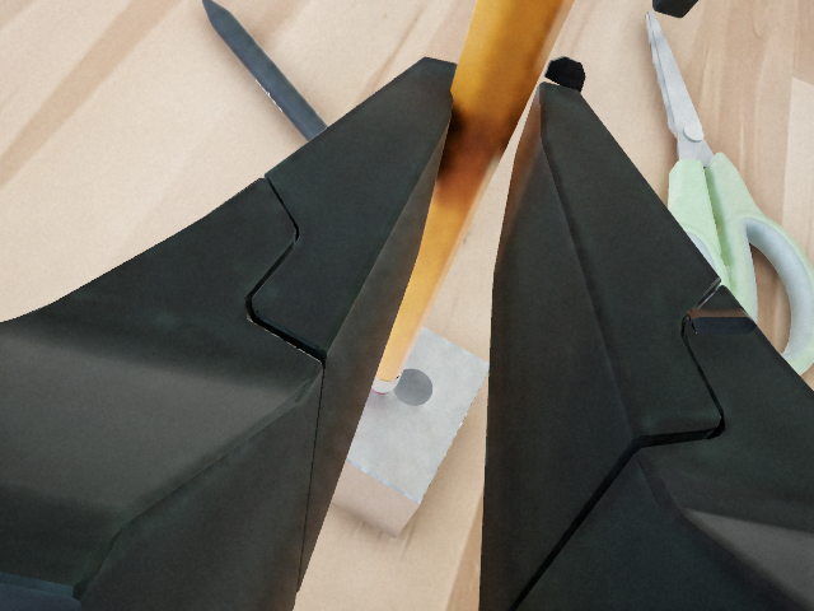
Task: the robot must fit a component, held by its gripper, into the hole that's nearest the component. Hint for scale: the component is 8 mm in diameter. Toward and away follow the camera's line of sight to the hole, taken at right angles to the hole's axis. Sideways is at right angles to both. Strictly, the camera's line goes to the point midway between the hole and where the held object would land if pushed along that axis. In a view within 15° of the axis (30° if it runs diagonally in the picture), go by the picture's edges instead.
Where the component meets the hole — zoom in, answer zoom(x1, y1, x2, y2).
zoom(320, 300, 480, 460)
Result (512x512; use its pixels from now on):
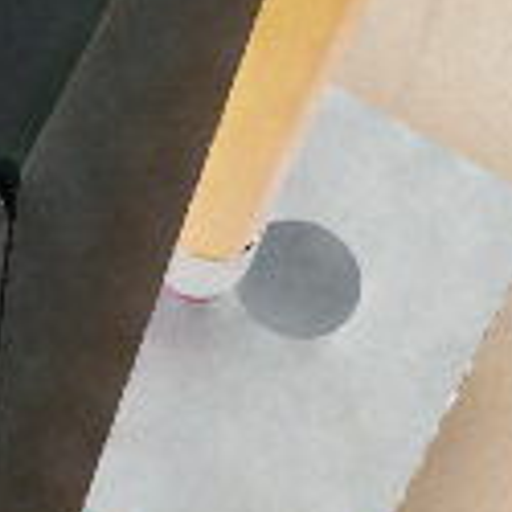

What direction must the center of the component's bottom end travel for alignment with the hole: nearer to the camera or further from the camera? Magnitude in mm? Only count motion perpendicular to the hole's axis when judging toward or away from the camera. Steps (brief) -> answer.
Bottom at [195, 264], hole at [297, 278]
Gap along the axis ≈ 3.3 mm
Pushed straight in, it lands at [188, 282]
Its miss has a component of 49.1 px nearer to the camera
Scale that way ≈ 10.74 px/mm
Offset = 49.1 / 10.74 = 4.6 mm
Final answer: 4.6 mm further

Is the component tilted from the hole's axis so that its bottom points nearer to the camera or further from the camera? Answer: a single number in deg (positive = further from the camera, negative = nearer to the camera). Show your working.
If it were straight, the component would be seen about 28° from end-on
It's seen about 13° from end-on
Its back end leans 28 - 13 = 15° nearer to the camera, so its bottom points further from the camera
Final answer: 15
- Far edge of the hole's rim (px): [320, 225]
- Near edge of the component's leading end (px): [178, 301]
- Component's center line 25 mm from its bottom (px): [223, 188]
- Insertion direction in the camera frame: [-0.21, 0.52, 0.83]
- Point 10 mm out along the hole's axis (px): [324, 223]
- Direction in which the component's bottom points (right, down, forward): [-0.11, 0.31, 0.94]
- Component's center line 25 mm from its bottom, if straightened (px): [256, 113]
